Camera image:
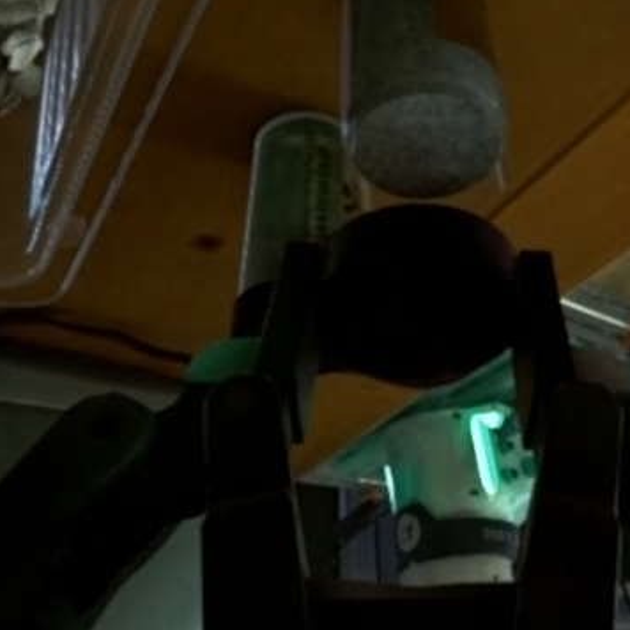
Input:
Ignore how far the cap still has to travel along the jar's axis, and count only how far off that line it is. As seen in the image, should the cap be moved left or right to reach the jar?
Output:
Right
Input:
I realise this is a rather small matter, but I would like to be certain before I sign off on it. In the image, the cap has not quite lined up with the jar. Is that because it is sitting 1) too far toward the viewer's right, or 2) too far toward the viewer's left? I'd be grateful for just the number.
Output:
2
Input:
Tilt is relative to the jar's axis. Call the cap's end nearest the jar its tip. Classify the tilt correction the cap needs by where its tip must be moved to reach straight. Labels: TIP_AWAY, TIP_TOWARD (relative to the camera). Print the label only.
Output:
TIP_TOWARD
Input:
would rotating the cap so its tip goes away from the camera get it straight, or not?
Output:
no
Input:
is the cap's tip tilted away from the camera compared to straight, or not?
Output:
yes
